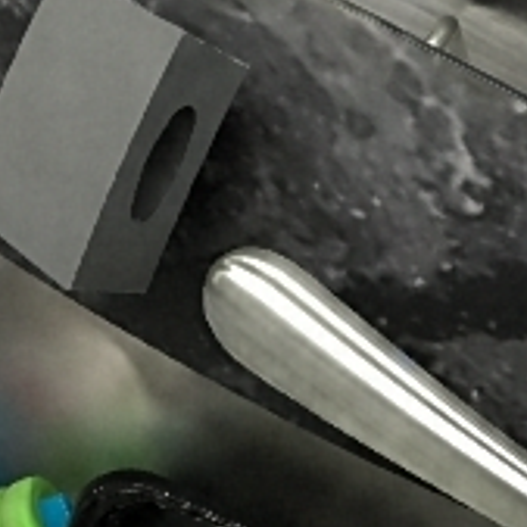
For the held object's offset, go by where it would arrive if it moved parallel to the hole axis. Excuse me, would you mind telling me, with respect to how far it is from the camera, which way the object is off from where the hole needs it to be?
Too far from the camera

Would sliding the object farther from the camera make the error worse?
Yes

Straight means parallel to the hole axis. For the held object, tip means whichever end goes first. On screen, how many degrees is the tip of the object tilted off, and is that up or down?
5°, up

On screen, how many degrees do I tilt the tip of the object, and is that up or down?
5°, down

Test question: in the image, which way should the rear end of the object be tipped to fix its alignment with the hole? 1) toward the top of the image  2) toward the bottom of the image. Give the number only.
1

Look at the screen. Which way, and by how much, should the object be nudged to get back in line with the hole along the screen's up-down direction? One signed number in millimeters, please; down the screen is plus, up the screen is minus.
-11.0 mm

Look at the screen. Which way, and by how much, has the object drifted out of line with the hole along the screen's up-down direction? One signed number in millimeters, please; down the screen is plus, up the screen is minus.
+11.0 mm

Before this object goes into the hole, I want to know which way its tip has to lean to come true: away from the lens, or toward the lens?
Away from the lens
